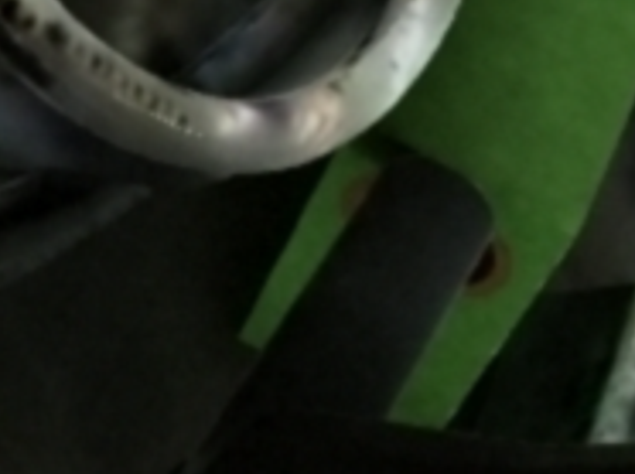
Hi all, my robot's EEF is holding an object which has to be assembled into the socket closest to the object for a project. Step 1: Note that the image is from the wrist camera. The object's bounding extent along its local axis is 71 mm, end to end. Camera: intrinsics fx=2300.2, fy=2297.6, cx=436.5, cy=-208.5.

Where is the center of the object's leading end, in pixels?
(445, 189)
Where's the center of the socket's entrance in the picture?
(425, 235)
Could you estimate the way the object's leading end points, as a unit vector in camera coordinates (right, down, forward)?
[0.45, -0.61, 0.66]
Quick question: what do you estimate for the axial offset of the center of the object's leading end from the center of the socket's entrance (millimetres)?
1 mm
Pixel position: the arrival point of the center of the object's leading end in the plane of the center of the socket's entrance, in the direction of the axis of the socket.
(450, 178)
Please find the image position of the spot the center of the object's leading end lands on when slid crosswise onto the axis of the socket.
(420, 245)
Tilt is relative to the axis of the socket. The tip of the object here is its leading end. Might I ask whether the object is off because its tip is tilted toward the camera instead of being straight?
Yes
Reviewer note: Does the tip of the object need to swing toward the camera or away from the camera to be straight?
The tip needs to swing 4° away from the camera.
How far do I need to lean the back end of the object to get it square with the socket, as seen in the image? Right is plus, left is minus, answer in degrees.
4°
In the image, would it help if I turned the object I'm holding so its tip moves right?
No
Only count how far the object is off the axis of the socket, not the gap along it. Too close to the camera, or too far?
Too close.
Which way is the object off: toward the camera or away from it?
Toward the camera, 9 mm.
